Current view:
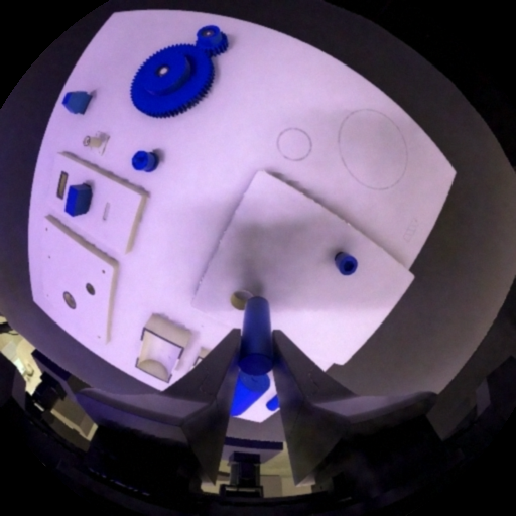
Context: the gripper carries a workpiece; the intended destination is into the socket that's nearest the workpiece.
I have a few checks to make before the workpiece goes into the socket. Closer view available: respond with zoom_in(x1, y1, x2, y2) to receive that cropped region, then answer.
zoom_in(200, 270, 320, 390)
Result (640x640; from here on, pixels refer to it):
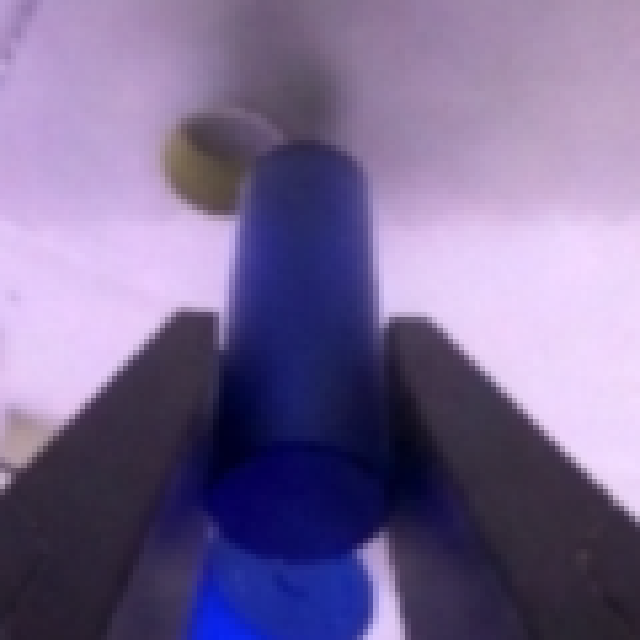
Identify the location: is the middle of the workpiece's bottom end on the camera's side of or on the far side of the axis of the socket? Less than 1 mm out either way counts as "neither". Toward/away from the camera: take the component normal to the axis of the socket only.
Camera's side
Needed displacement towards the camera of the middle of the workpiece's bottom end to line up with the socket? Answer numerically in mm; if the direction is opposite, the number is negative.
-2.7
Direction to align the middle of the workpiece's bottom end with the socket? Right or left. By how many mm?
Left, 10.3 mm
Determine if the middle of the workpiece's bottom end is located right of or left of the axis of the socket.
Right
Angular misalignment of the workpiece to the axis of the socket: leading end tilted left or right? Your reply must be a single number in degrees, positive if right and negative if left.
1
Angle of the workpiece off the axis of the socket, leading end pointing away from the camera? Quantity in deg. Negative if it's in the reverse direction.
0
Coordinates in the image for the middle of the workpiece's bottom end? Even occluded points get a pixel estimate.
(306, 196)
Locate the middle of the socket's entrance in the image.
(226, 164)
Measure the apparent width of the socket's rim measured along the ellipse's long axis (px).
128 px
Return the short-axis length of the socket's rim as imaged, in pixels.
108 px
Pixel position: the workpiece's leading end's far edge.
(301, 249)
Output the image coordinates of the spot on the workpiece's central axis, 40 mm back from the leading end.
(300, 430)
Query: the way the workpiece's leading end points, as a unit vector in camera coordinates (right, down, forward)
[0.01, -0.33, 0.94]
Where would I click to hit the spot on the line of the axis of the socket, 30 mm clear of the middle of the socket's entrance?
(208, 308)
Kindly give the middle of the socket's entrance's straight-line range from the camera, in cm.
14.4 cm
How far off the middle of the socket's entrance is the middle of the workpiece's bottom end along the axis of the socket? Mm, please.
10.5 mm
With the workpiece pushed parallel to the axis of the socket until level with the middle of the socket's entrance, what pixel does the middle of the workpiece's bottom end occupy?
(306, 151)
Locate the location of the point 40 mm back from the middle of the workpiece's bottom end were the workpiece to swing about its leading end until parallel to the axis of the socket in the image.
(305, 431)
